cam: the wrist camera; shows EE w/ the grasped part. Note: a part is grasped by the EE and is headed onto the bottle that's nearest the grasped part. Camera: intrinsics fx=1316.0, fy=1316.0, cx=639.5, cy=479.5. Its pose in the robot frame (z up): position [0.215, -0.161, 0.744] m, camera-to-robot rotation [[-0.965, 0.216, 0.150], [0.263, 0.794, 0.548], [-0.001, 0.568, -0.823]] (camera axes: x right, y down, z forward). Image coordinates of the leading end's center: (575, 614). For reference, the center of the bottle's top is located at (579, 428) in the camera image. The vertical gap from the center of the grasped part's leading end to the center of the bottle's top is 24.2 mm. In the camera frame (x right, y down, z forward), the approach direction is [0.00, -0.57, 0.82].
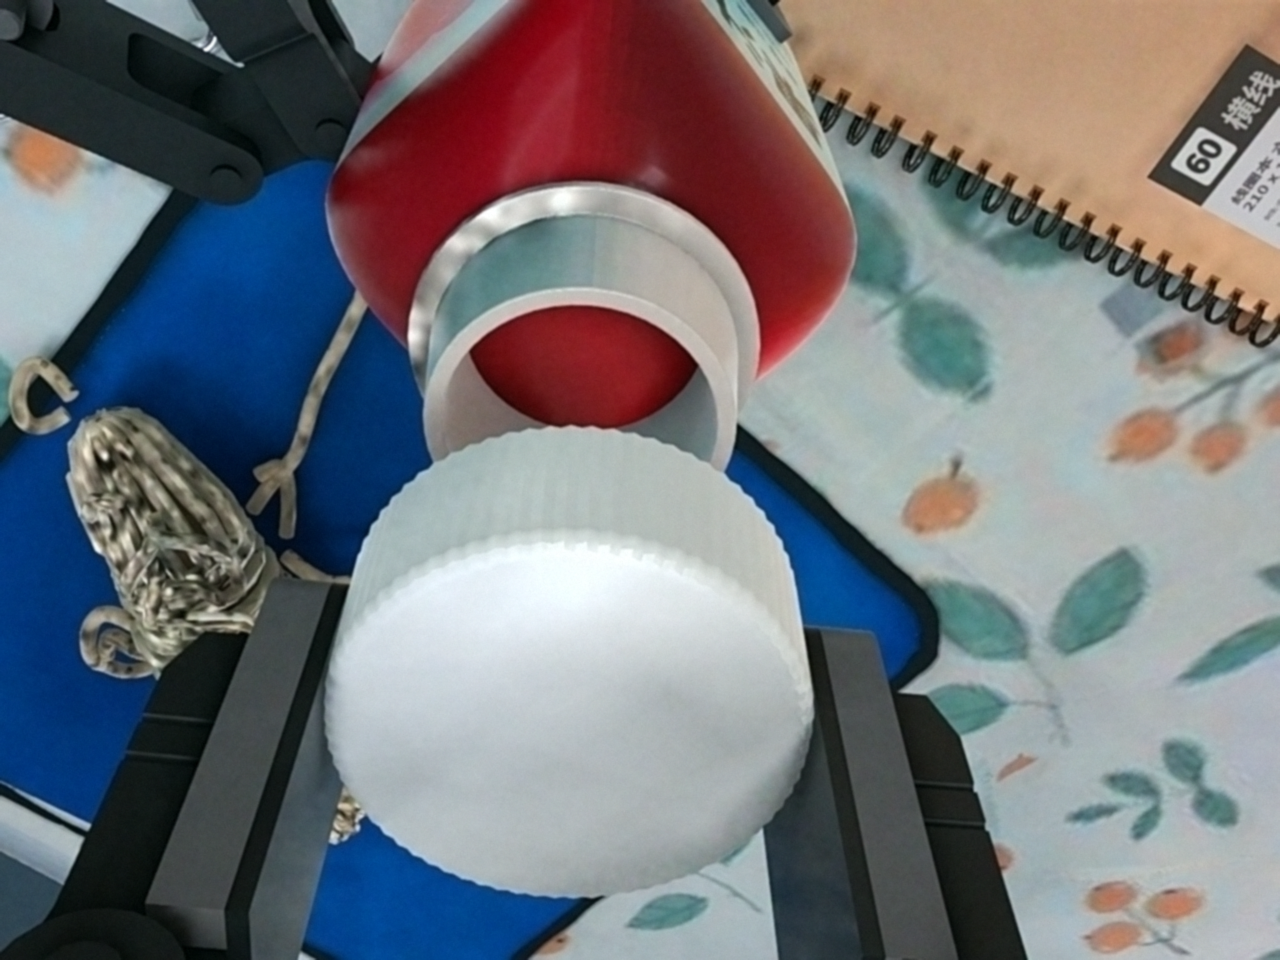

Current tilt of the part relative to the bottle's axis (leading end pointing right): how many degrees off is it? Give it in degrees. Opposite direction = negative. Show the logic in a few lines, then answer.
Leading end at (575, 614)
10 mm back along its center line: (571, 687)
If it were straight, that would be at (570, 690)
The difference has a component of 1.1 px right
At about 11.63 px/mm, that's 1.1 / 11.63 = 0.1 mm
Its rear end leans asin(0.1 / 10) = 1° that way, so its leading end points left
Answer: -1
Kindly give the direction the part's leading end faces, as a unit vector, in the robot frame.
[0.02, 0.03, -1.00]
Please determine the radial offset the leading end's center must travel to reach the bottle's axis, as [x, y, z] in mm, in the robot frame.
[-0.9, -4.9, 0.0]
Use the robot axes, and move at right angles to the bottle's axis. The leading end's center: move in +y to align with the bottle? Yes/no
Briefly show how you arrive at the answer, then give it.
Move right ≈ -0.8 mm, along [-0.94, 0.34, 0.00]
Move away from the camera ≈ -4.9 mm, along [0.34, 0.94, 0.00]
y: -0.8 × 0.34 + -4.9 × 0.94 = -4.9 mm
Answer: No
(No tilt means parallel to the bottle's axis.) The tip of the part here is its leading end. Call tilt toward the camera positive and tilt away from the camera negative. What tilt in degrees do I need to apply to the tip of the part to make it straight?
+2°
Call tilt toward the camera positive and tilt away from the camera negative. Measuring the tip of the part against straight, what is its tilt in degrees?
-2°
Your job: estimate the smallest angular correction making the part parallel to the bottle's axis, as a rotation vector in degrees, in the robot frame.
[-2, 1, 0]
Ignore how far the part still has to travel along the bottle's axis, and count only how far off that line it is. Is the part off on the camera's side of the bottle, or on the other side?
the other side
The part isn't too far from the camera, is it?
Yes, it is.
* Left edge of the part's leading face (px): (352, 601)
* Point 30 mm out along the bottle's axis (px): (566, 614)
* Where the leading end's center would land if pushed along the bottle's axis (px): (584, 467)
